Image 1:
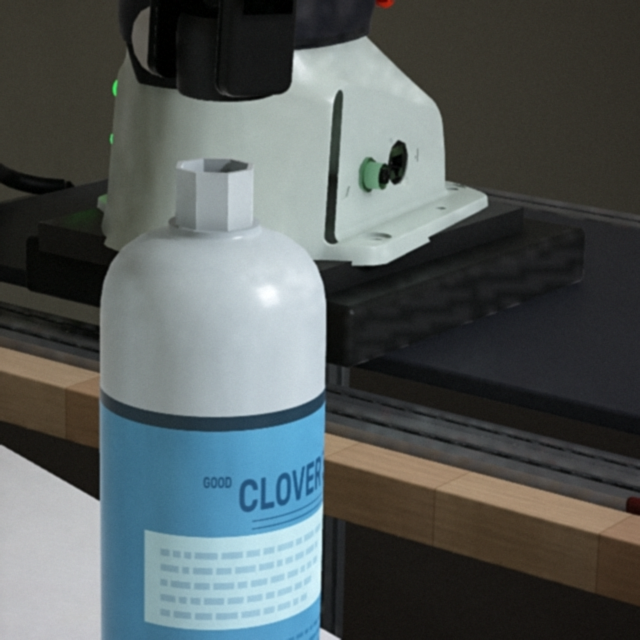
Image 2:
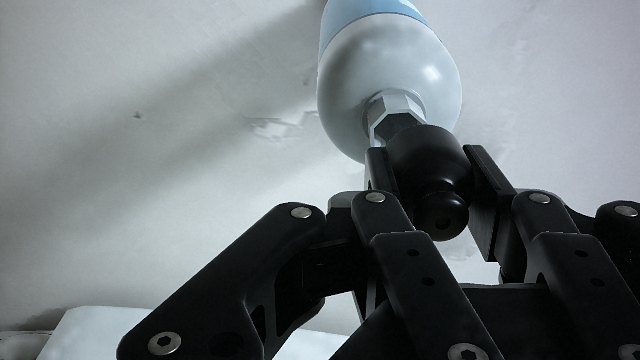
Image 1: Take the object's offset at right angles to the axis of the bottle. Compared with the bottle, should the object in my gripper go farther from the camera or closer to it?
It should go farther from the camera.

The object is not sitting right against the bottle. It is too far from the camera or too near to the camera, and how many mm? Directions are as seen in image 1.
Too near to the camera, by 3.6 mm.

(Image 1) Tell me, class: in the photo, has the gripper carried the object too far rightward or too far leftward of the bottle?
It has carried it too far rightward.

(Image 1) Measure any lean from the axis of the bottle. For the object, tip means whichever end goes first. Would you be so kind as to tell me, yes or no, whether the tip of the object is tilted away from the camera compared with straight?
Yes
